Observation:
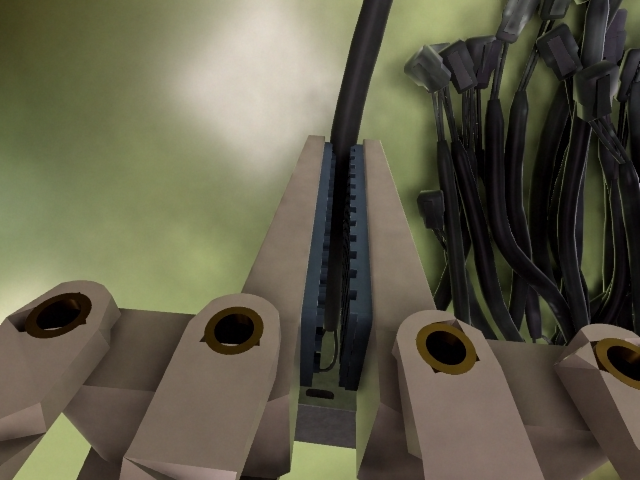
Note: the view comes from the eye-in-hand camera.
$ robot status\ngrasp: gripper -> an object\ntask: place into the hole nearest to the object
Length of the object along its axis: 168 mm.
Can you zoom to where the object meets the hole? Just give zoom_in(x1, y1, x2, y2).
zoom_in(260, 290, 400, 430)
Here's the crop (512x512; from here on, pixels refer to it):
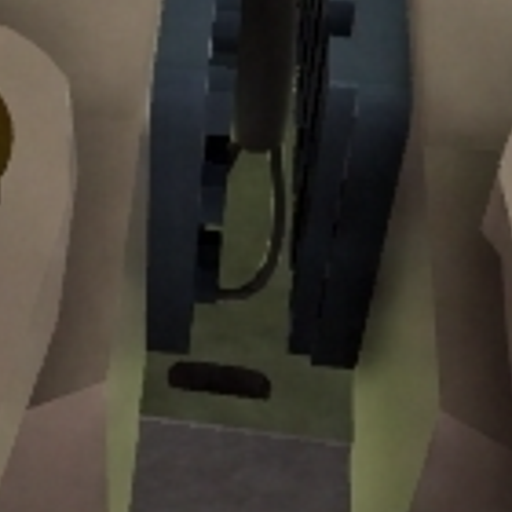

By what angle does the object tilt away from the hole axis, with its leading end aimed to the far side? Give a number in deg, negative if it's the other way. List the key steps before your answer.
Leading end at (224, 299)
30 mm back along its center line: (257, 87)
If it were straight, that would be at (261, 75)
The difference has a component of 12.0 px to the near side
At about 7.11 px/mm, that's 12.0 / 7.11 = 1.7 mm
Its back end leans asin(1.7 / 30) = 3° that way, so its leading end points to the far side
Answer: 3
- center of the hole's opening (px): (219, 378)
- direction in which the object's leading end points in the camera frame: [-0.10, 0.84, 0.53]
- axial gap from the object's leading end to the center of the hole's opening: 12.3 mm
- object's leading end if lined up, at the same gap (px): (232, 300)
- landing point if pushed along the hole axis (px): (211, 377)
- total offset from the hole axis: 0.8 mm
